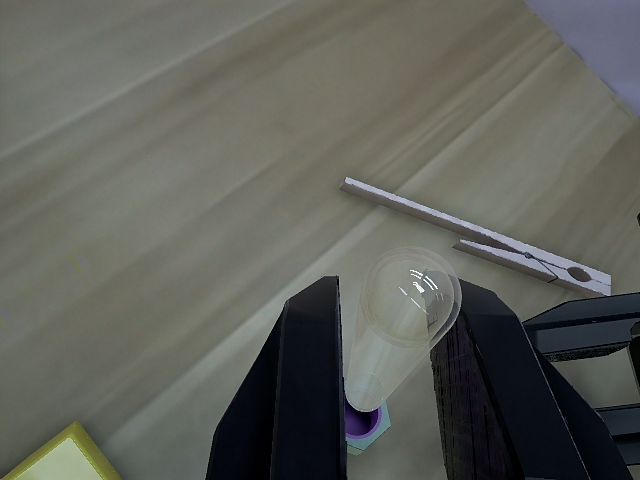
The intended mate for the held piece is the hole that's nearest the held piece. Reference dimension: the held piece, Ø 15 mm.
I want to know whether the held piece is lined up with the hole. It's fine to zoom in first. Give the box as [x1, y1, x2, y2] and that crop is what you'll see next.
[290, 320, 450, 480]
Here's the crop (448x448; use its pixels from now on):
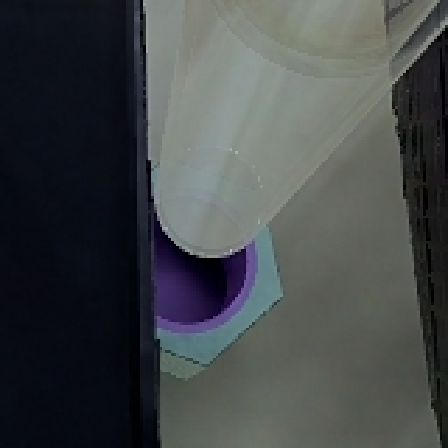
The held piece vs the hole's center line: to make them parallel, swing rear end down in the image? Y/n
No
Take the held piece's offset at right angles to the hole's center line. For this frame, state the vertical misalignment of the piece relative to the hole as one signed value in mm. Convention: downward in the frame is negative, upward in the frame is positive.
+7.4 mm
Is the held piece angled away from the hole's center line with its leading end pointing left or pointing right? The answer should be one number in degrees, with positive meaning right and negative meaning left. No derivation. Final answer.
1.1
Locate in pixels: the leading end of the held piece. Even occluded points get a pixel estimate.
[211, 198]
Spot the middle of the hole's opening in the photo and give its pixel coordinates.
[186, 259]
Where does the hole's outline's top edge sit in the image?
[184, 196]
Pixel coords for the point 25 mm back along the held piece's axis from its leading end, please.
[220, 179]
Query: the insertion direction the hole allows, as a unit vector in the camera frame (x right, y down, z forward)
[0.01, 0.38, 0.93]
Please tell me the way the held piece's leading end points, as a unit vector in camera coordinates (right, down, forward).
[0.03, 0.34, 0.94]
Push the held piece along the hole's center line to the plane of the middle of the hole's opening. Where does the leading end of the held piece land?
[209, 202]
